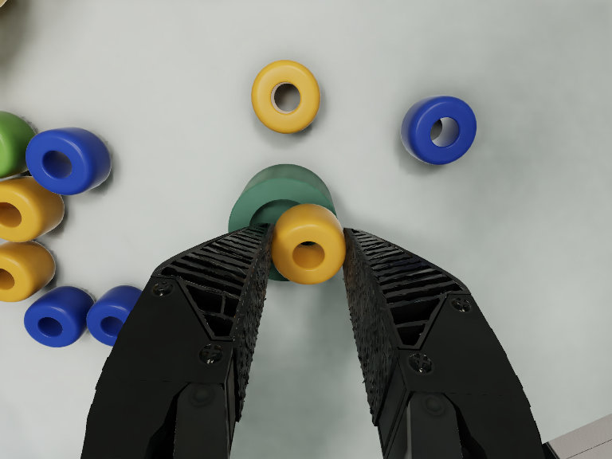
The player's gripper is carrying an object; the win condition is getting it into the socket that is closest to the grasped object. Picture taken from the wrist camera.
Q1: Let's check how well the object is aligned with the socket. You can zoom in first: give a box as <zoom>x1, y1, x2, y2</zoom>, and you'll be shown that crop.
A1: <zoom>240, 120, 420, 300</zoom>
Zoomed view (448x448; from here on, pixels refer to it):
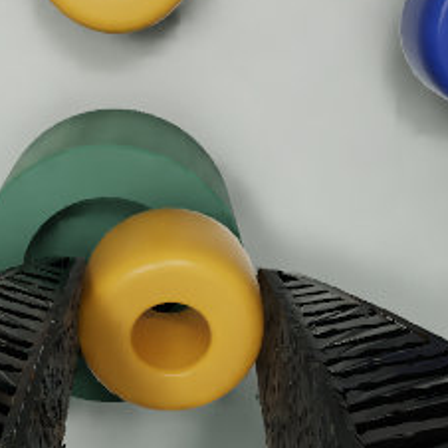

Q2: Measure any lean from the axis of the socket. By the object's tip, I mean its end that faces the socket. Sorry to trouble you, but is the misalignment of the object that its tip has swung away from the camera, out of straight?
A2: No

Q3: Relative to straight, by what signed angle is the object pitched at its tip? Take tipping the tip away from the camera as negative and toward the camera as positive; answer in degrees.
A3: +5°

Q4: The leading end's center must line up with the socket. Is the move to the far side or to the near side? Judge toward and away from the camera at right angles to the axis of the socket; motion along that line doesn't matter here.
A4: far side

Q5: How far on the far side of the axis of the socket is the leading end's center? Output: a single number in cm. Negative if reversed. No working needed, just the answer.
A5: -0.12

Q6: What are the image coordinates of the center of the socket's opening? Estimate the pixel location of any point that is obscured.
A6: (108, 281)

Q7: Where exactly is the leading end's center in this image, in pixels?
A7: (168, 280)

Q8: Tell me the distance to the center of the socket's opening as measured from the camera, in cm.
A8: 14.5 cm

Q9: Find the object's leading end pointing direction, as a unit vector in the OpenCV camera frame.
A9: [-0.01, -0.44, 0.90]

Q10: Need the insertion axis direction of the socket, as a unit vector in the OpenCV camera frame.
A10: [-0.01, -0.36, 0.93]

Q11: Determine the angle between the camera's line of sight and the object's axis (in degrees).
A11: 26°

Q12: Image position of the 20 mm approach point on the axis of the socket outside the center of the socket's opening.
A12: (102, 333)

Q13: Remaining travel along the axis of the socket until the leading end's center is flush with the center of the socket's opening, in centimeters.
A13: 0.13 cm

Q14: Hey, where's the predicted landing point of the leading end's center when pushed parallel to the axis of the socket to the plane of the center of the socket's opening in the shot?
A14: (168, 277)

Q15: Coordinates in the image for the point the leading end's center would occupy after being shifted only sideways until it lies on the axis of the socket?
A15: (108, 284)

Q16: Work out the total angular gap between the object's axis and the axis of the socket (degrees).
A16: 5°
